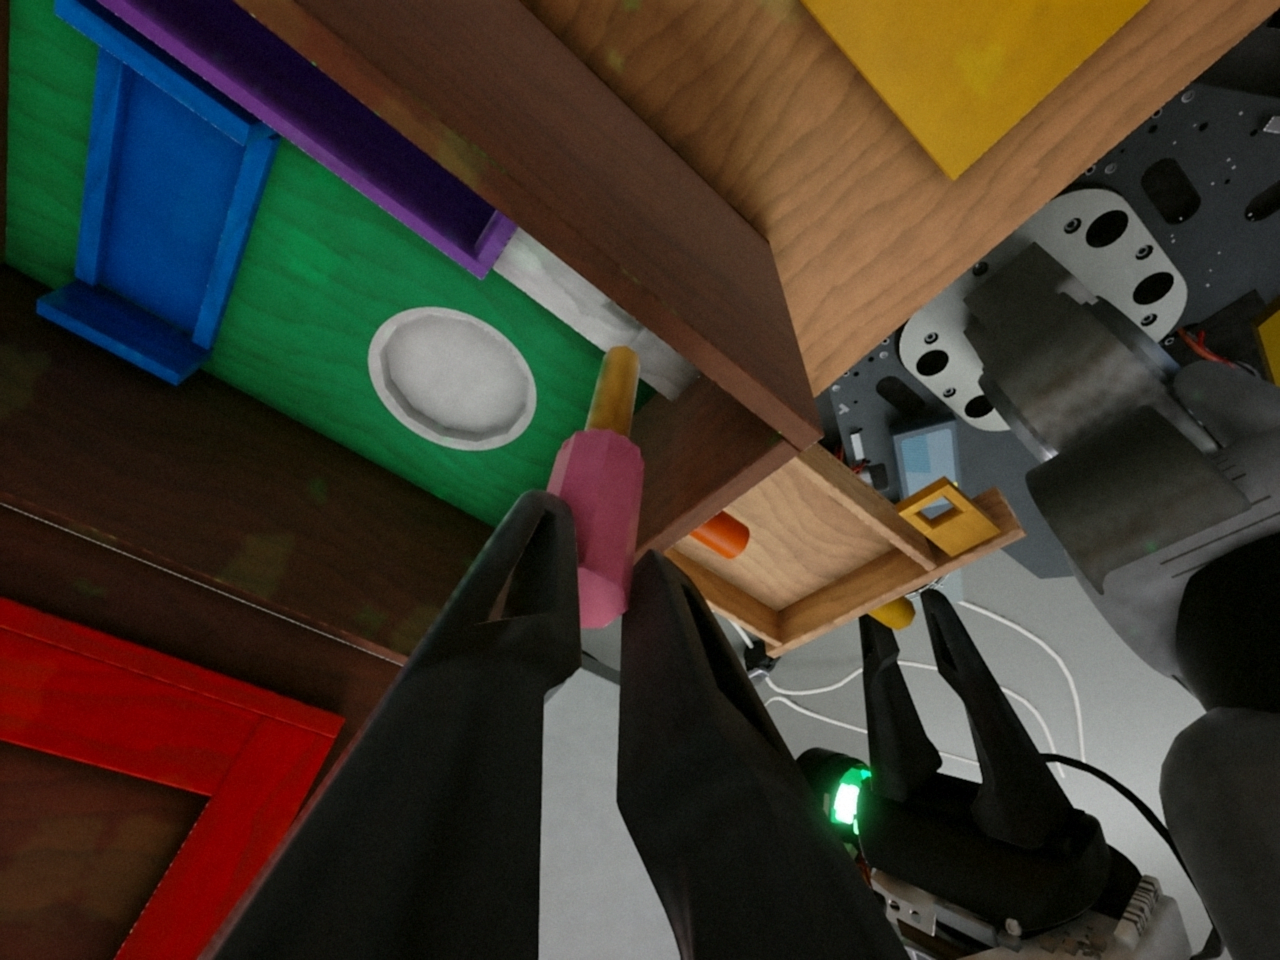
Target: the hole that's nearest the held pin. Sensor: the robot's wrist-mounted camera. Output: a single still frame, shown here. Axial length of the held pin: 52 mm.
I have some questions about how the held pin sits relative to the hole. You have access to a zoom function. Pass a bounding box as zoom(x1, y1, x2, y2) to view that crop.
zoom(510, 210, 770, 470)
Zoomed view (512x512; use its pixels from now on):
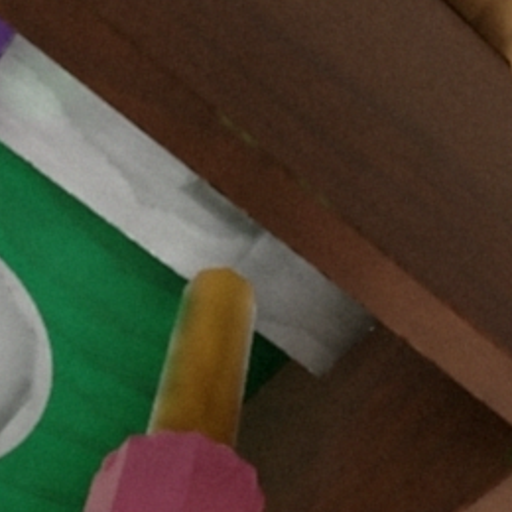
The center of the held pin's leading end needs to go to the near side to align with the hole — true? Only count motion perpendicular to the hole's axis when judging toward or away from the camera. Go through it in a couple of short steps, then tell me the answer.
Leading end at (223, 282), hole at (245, 183)
Gap along the axis ≈ 12.7 mm
Pushed straight in, it lands at (235, 215)
Its miss has a component of 34.0 px to the far side
Scale that way ≈ 9.79 px/mm
Offset = 34.0 / 9.79 = 3.5 mm
Answer: yes
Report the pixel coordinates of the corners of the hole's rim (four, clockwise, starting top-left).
(238, 122), (306, 178), (251, 239), (184, 187)
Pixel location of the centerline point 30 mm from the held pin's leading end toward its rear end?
(179, 502)
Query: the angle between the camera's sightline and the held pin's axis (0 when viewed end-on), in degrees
30°
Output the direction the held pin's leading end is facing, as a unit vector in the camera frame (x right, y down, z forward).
[0.08, -0.67, 0.74]
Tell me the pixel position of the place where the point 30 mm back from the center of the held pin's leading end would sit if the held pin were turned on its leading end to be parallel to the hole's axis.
(184, 503)
